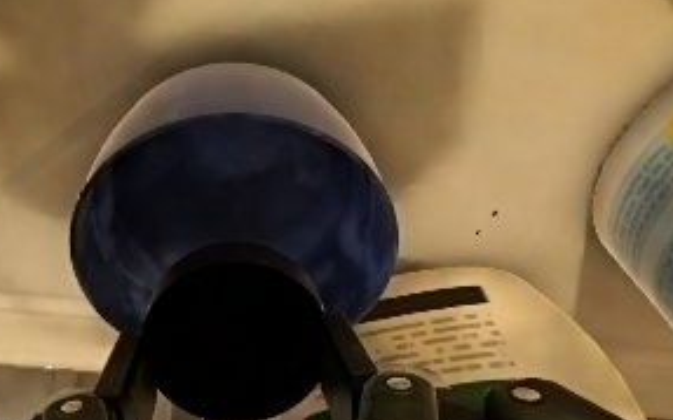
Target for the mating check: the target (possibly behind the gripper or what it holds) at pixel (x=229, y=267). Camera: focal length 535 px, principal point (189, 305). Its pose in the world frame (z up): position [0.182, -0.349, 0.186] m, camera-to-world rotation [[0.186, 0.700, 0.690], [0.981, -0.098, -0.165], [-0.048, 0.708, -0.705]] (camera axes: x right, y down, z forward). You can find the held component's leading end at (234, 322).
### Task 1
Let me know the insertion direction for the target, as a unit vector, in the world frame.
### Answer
[0.00, 0.00, -1.00]
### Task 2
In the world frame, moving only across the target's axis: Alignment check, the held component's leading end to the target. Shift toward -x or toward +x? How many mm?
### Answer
5.3 mm +x
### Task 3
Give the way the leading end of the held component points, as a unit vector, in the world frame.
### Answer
[0.31, -0.04, -0.95]
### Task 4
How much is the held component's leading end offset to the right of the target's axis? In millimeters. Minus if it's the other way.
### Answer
1.2
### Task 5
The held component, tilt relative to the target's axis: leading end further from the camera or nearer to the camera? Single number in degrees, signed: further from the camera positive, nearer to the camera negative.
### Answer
18
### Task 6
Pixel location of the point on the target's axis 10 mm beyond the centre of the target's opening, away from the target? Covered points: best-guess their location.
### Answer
(230, 288)
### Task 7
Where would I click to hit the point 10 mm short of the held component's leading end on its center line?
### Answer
(234, 340)
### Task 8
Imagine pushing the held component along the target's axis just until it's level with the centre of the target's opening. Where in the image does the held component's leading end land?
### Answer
(233, 254)
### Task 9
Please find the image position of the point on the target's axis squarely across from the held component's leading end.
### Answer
(230, 335)
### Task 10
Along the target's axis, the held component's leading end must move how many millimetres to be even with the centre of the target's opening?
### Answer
30.0 mm
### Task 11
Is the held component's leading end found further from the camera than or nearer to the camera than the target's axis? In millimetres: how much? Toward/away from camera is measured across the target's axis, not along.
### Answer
5.5 mm nearer
